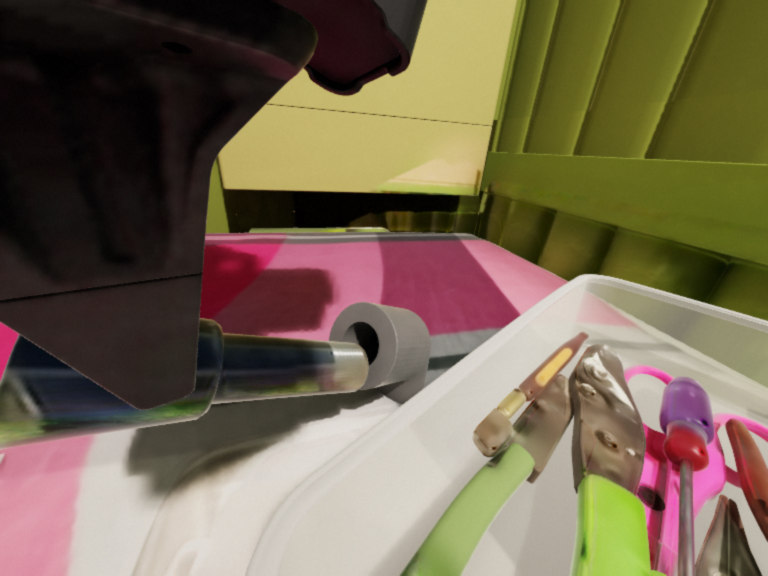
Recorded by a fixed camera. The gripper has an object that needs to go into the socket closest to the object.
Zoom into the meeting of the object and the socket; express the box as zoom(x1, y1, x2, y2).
zoom(160, 210, 490, 540)
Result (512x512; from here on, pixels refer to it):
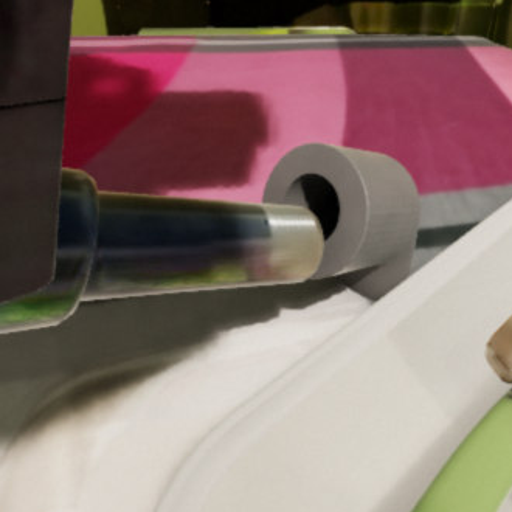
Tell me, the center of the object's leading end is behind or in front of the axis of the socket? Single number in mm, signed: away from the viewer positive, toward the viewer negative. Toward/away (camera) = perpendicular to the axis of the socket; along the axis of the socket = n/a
-2.5
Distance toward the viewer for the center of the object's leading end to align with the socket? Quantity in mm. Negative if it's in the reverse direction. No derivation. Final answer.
-2.5
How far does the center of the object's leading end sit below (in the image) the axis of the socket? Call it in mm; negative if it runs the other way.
9.8
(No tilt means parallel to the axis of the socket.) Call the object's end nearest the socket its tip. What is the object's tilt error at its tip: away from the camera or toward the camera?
The tip is off by 14° toward the camera.
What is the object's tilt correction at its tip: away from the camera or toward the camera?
The tip needs 14° away from the camera.
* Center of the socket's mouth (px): (310, 209)
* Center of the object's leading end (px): (302, 243)
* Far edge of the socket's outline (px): (282, 211)
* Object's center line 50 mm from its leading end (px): (116, 242)
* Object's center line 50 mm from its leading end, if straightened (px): (142, 265)
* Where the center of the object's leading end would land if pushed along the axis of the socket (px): (318, 241)
